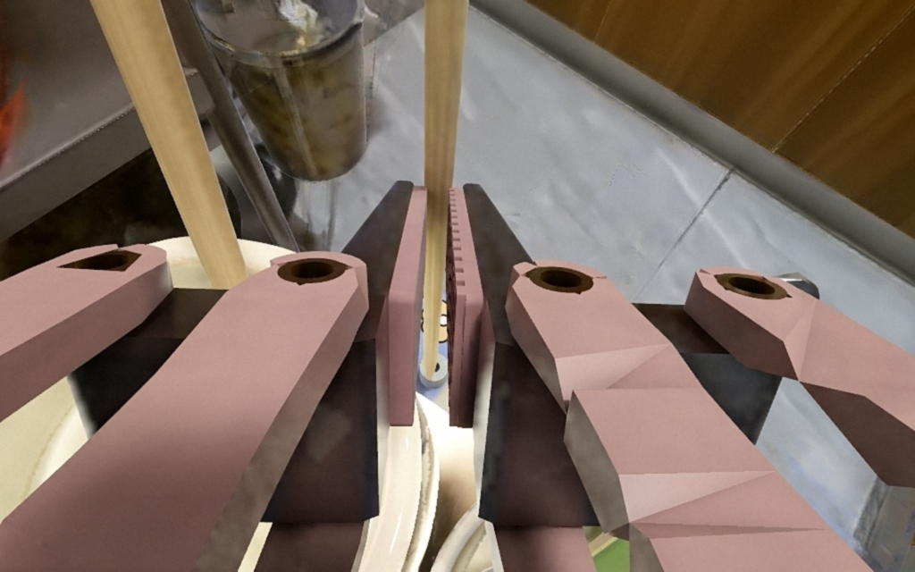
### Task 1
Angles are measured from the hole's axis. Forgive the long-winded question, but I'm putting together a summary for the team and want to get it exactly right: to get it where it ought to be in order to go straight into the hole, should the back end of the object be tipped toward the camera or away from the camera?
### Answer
Toward
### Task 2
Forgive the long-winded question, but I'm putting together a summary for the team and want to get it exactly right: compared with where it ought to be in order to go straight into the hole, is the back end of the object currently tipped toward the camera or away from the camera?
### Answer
Away
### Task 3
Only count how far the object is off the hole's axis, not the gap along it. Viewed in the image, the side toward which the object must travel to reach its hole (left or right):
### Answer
Right
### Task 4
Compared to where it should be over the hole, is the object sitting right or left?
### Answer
left
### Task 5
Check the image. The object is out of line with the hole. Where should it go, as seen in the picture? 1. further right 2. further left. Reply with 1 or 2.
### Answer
1
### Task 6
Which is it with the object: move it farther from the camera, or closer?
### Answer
Move it farther from the camera, 7.1 mm.
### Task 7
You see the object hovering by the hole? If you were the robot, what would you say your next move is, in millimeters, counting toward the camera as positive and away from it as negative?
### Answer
-7.1 mm
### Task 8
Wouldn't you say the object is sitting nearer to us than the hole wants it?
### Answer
Yes
